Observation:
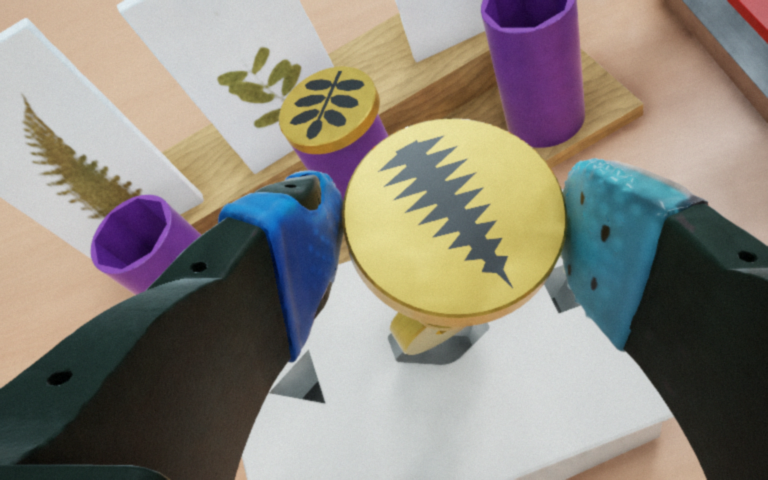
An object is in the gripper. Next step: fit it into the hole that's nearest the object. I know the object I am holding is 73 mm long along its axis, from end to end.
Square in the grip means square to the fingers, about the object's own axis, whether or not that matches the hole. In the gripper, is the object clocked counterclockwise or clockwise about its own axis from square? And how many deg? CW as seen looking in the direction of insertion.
Counterclockwise, 31 degrees
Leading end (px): [439, 328]
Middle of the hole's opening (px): [438, 332]
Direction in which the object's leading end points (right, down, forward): [0.05, 0.42, 0.91]
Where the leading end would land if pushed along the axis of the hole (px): [438, 332]
